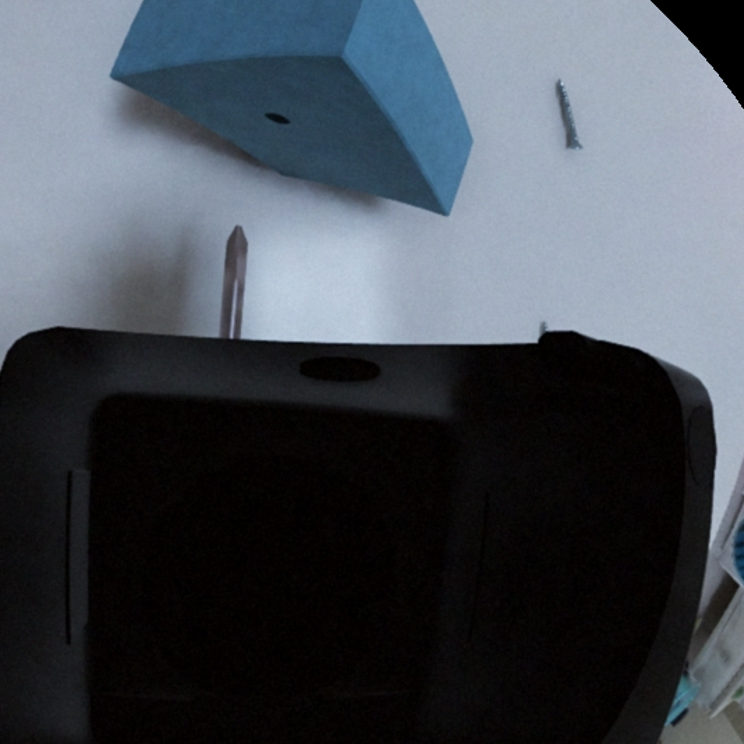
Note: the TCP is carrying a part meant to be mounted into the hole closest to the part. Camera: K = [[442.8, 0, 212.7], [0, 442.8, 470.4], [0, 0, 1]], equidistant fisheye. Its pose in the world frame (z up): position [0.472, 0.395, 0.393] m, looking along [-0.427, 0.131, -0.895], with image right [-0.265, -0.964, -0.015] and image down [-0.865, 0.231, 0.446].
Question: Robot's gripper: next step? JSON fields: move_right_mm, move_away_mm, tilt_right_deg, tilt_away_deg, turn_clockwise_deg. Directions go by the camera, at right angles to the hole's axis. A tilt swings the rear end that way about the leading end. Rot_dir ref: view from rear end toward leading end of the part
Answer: {"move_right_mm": 0.0, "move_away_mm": -2.8, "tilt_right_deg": -14, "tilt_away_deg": 8, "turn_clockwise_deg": 0}
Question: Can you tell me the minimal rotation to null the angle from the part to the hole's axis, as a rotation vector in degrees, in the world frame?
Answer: [-4, -7, -14]
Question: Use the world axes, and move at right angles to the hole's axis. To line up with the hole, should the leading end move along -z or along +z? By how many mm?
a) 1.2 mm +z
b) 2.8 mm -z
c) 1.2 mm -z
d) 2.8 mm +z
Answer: d
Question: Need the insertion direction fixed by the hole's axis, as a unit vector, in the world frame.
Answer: [0.84, -0.55, 0.00]
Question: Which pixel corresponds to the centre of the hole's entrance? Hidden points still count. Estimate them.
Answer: (277, 118)
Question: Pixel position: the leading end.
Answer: (238, 225)
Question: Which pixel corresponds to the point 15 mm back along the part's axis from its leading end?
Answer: (233, 288)
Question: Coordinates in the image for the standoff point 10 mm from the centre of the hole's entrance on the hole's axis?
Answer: (263, 155)
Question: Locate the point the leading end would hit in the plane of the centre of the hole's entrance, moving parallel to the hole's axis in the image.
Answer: (275, 122)
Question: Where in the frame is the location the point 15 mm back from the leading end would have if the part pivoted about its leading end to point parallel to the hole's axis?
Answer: (218, 285)
